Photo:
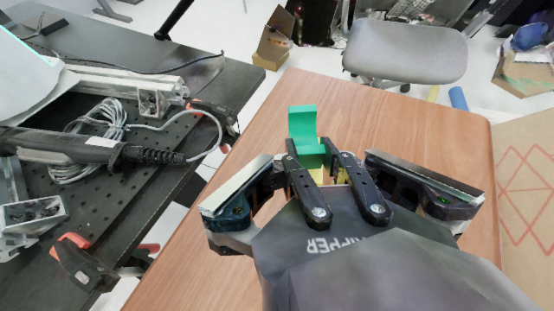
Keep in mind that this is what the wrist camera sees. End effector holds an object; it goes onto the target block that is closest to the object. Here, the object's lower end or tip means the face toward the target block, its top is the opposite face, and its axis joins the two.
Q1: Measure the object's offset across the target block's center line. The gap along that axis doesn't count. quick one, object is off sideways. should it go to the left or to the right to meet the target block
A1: to the right

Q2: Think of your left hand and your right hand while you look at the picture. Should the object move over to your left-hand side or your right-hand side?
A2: It should move over to the right-hand side.

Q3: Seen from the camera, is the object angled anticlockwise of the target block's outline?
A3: Yes

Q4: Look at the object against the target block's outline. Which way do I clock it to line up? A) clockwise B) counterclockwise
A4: A

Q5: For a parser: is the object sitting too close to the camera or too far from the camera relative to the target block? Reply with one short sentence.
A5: It is too far from the camera.

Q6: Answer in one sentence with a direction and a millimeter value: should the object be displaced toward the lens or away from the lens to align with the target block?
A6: It should be displaced 4 mm toward the lens.
